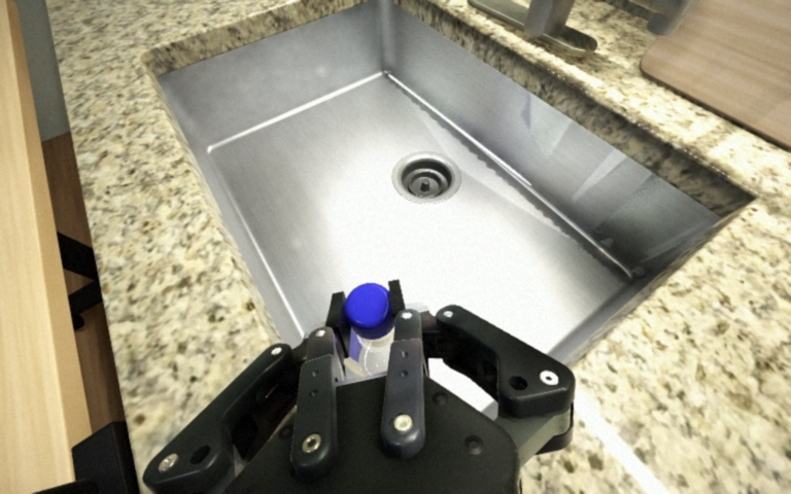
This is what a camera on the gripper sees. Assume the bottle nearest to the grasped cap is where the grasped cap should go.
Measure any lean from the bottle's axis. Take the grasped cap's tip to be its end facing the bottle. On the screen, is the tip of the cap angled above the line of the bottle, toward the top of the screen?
No
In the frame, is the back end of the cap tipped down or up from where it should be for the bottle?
up
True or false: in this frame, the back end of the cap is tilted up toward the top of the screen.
True
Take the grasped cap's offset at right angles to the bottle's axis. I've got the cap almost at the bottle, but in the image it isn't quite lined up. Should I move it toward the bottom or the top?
bottom
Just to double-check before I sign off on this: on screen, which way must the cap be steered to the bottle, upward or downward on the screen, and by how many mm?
Downward, 1.7 mm
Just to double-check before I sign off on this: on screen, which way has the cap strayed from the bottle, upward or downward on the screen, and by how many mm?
Upward, 1.7 mm
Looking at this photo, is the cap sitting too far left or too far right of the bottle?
It's sitting too far left.
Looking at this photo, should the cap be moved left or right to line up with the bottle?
It should be moved right.
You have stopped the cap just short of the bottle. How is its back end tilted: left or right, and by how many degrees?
Left, 4°
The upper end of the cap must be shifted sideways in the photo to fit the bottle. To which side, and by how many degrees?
Right, 4°
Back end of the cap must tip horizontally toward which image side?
Right
